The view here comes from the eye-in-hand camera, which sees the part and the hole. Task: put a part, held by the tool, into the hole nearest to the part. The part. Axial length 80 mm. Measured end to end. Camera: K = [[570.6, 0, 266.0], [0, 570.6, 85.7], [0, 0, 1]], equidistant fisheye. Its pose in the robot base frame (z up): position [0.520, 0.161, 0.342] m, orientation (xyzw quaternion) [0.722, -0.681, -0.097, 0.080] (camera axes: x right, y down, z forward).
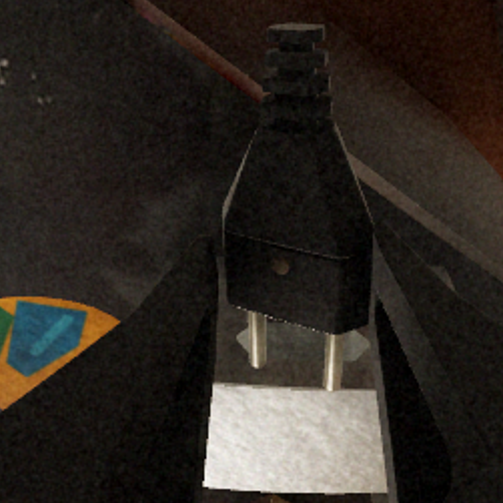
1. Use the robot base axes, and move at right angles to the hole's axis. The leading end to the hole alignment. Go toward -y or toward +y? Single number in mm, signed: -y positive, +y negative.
+3
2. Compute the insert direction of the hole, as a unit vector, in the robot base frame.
[-1.00, 0.00, 0.00]
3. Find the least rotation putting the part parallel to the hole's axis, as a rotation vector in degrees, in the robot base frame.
[0, -1, -4]
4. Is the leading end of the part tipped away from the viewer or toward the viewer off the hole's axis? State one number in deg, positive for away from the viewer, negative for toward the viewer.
-1
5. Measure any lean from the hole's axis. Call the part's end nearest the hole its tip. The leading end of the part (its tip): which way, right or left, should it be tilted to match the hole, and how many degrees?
Left, 4°
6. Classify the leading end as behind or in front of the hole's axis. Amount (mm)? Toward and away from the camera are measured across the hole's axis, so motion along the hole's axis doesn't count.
18 mm in front
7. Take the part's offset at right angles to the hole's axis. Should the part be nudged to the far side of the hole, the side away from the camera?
Yes
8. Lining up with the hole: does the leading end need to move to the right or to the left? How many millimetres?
1 mm right
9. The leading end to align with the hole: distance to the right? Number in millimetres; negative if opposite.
+1
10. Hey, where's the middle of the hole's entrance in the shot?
(303, 341)
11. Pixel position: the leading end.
(294, 378)
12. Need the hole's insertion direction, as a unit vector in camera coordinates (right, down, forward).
[-0.05, 0.97, 0.25]
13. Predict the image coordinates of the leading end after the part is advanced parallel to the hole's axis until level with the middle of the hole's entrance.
(292, 388)
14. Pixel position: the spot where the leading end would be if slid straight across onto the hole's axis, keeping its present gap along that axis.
(304, 331)
